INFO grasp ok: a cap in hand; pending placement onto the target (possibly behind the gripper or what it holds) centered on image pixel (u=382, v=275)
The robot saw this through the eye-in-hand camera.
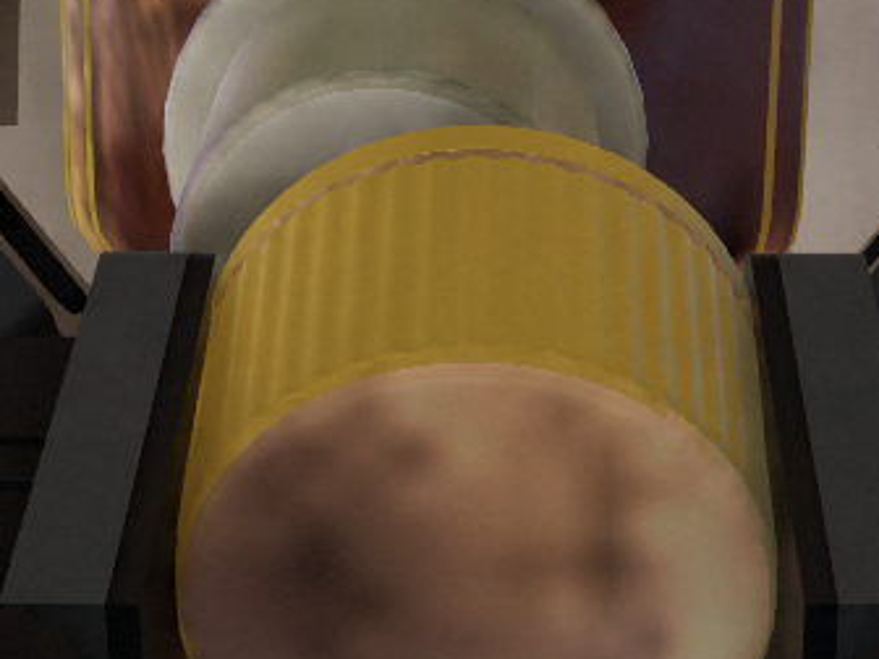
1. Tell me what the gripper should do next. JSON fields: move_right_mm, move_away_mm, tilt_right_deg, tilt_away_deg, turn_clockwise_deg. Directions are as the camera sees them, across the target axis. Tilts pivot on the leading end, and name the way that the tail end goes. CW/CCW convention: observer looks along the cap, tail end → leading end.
{"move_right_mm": -6.4, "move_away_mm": -2.3, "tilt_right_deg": -3, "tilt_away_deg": -10, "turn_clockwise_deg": 0}

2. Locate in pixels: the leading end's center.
[481, 361]

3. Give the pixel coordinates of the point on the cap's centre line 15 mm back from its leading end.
[477, 523]

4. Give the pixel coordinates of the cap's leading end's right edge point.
[755, 391]

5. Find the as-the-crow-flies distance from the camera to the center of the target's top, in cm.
18.1 cm

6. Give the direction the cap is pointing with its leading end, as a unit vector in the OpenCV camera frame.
[0.00, -0.47, 0.88]

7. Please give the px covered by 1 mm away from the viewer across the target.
15.5

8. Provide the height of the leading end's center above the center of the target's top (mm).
5.3

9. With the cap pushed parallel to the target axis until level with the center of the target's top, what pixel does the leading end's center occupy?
[485, 324]

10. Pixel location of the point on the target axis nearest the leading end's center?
[376, 311]
